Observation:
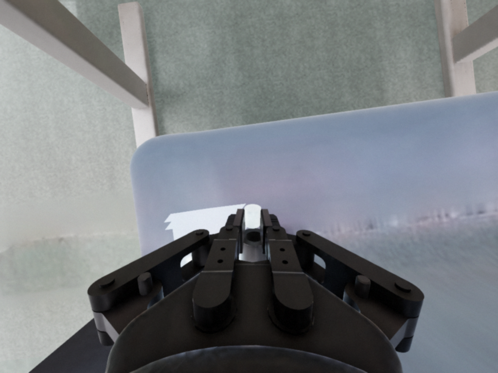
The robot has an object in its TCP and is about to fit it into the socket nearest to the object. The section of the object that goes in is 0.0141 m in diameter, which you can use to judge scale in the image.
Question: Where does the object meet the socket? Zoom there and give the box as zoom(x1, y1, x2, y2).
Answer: zoom(220, 190, 320, 290)
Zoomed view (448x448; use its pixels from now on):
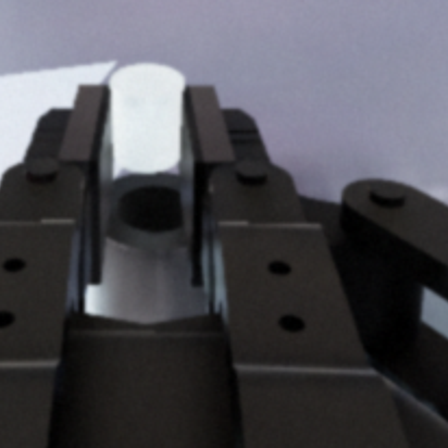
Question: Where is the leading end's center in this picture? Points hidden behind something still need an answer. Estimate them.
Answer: [146, 156]
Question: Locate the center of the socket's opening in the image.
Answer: [155, 207]
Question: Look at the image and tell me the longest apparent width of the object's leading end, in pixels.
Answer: 68 px
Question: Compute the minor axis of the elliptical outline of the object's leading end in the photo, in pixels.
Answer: 37 px
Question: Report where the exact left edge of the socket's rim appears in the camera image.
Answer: [116, 206]
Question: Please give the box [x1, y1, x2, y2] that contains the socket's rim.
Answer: [116, 185, 194, 232]
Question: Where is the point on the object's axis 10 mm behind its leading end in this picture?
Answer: [147, 112]
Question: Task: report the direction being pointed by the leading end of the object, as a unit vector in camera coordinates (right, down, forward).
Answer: [0.00, 0.94, 0.33]
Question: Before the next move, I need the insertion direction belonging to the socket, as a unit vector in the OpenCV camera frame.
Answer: [-0.01, 0.95, 0.32]
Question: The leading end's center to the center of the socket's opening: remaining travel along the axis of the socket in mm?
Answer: 6.6 mm
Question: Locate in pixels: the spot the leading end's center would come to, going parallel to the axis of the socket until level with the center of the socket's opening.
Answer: [146, 184]
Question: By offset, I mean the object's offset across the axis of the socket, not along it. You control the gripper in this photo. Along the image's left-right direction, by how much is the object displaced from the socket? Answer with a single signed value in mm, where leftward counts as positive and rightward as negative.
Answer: +1.9 mm
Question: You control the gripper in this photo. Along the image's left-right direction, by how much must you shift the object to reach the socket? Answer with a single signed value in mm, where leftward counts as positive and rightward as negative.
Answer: -1.9 mm
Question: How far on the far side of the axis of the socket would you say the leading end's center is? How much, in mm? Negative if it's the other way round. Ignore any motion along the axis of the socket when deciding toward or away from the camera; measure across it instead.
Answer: 8.1
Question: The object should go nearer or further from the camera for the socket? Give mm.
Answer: Nearer, 8.1 mm.
